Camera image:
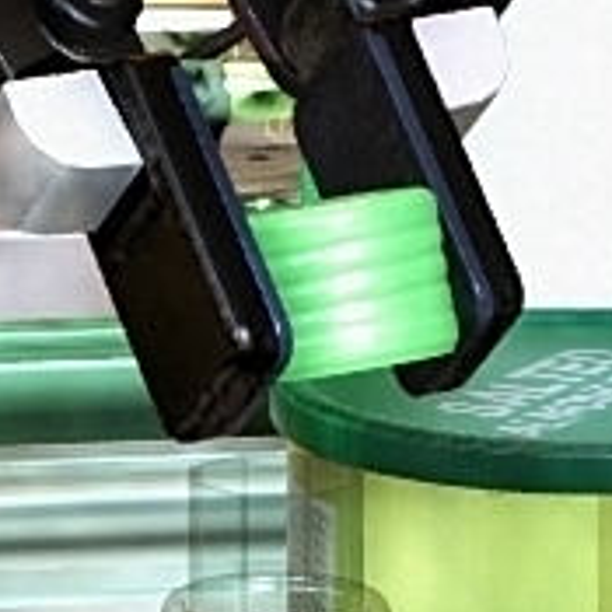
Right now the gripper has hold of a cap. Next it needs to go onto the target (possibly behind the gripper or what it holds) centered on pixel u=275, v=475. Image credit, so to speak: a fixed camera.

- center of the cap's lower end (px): (343, 367)
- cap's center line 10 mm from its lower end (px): (328, 275)
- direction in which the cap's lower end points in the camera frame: [0.16, 0.99, 0.05]
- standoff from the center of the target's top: 0.0136 m
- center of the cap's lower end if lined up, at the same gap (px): (276, 352)
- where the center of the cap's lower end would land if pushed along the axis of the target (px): (342, 490)
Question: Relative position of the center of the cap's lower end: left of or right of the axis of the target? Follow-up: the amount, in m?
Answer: right, 0.0072 m
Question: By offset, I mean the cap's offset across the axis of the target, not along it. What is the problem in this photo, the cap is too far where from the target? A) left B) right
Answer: B
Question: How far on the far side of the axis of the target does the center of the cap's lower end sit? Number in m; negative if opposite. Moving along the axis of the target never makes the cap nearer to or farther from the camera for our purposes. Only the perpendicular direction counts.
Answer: -0.0067
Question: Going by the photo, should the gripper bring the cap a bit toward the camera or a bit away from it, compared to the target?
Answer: A bit away from the camera, 6.7 mm.
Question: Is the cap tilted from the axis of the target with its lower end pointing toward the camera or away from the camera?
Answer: toward
